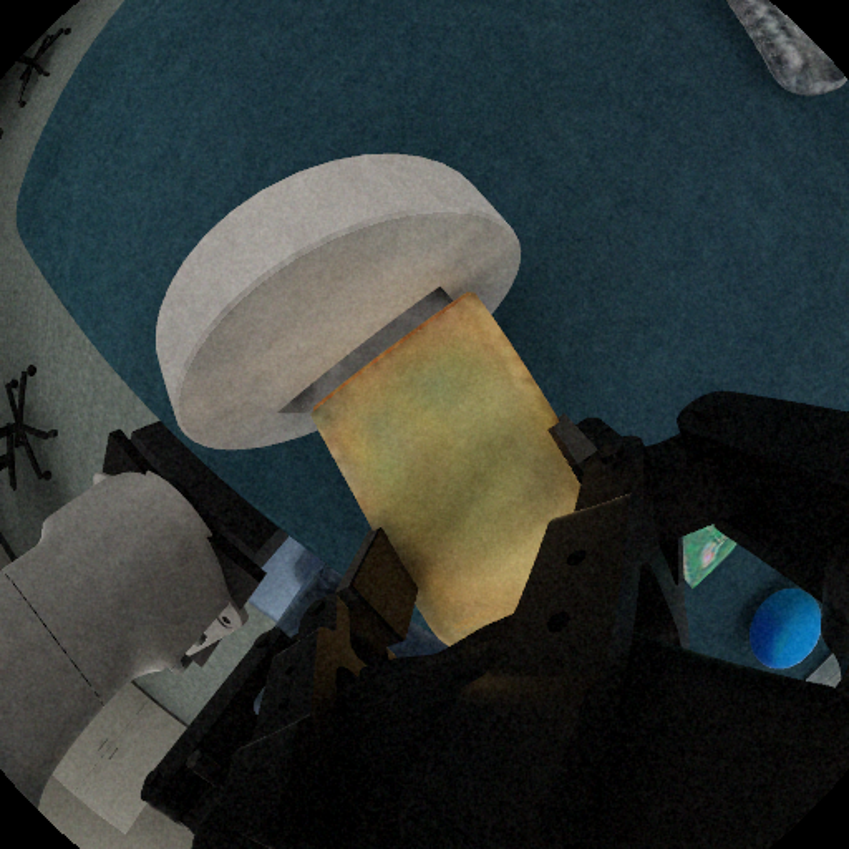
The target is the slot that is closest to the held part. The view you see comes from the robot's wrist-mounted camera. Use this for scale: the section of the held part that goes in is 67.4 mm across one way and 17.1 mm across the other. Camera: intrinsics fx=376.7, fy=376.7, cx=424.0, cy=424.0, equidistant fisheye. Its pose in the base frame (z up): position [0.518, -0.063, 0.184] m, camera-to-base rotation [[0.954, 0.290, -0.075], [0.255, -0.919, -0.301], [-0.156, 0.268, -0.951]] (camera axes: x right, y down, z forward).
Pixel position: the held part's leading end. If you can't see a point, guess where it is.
[391, 351]

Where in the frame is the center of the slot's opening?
[362, 357]

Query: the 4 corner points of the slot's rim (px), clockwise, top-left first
[276, 413], [440, 285], [455, 303], [307, 413]

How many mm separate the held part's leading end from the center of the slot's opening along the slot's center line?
2 mm

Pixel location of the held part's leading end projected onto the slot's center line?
[365, 363]

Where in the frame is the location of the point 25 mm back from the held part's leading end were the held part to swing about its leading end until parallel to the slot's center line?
[429, 415]

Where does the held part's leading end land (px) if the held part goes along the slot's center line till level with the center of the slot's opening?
[388, 346]

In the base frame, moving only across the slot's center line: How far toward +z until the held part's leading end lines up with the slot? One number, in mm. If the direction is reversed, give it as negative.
5

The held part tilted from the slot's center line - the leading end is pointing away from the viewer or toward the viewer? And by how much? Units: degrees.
1° toward

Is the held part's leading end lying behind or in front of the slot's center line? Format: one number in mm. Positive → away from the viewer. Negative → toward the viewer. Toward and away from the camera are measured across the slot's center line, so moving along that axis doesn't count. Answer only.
3

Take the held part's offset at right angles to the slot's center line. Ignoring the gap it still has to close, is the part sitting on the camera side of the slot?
No

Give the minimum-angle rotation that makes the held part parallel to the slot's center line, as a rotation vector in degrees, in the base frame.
[-1, -1, 0]

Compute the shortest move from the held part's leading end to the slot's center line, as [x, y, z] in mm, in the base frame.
[-6.2, -5.1, 5.2]

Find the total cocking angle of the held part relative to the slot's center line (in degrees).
1
